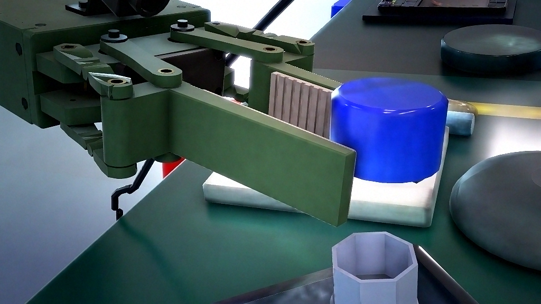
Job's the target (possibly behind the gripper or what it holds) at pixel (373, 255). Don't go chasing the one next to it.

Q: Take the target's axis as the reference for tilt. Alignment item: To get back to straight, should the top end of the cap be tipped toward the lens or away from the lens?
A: The top end should be tipped 4.2° toward the lens.

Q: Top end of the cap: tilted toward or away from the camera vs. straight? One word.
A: away

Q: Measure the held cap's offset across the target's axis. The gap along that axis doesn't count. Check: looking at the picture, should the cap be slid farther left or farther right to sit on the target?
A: Farther left

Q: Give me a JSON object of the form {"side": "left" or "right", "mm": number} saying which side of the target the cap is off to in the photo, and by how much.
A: {"side": "right", "mm": 3.5}

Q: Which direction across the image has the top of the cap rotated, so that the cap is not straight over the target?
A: Right

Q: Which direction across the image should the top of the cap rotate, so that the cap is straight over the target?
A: Left

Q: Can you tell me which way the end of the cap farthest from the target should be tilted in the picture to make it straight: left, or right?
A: Left

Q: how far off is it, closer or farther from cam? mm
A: farther, 5.7 mm

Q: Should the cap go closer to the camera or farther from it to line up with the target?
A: Closer
